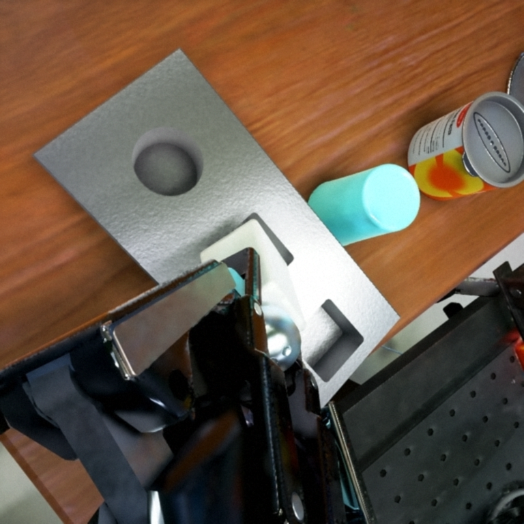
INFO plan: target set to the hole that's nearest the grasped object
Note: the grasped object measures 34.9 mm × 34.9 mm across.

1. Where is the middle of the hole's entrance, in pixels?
[253, 256]
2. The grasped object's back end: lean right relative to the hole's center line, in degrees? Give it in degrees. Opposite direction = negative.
-6
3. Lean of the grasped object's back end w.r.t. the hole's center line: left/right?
left
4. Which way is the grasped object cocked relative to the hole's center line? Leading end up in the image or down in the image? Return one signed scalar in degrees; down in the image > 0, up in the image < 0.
-28
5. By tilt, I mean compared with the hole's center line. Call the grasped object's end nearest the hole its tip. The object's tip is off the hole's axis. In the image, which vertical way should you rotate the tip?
Down
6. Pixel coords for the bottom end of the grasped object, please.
[244, 259]
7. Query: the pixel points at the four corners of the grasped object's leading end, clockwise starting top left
[198, 253], [254, 216], [287, 265], [235, 297]
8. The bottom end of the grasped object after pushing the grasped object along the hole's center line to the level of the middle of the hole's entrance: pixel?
[239, 259]
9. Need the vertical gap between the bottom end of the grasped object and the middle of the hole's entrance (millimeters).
11 mm
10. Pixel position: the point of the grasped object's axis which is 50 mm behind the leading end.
[259, 313]
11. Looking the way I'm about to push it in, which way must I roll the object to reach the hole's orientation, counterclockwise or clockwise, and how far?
Counterclockwise, 4°.
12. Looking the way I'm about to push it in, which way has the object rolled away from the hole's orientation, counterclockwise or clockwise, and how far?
Clockwise, 4°.
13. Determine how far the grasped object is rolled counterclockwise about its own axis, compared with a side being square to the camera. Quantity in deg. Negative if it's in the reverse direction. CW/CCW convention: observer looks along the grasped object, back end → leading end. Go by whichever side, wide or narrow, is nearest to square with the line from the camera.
19
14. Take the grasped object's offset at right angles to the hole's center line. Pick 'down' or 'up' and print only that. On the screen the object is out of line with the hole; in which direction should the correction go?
up
